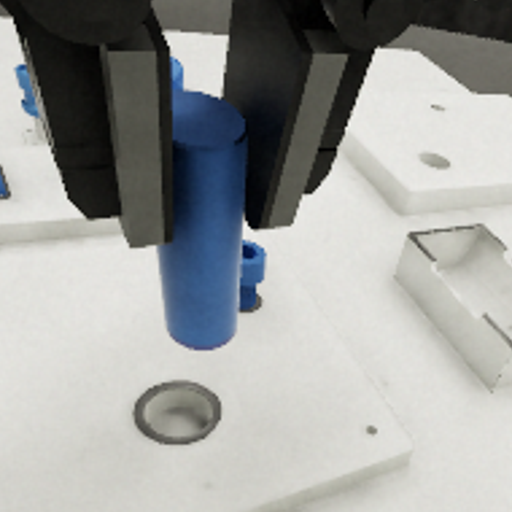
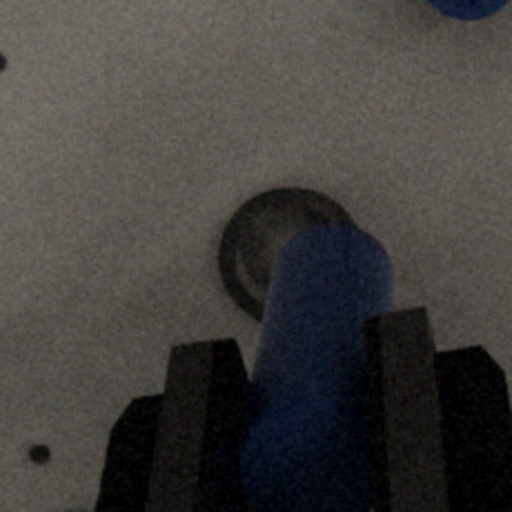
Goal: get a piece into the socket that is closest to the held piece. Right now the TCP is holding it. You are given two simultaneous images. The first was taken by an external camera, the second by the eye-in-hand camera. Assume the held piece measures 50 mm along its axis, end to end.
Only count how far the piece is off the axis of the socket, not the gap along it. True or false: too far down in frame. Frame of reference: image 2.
False

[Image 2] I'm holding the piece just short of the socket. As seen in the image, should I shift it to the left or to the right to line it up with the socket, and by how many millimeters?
To the left, 6.5 mm

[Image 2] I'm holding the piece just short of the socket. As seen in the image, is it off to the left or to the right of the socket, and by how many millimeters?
To the right, 6.5 mm

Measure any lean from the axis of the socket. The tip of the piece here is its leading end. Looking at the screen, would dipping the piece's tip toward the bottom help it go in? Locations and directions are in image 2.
Yes

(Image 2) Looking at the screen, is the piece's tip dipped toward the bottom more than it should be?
No

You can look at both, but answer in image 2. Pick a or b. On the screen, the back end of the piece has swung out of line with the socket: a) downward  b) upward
a
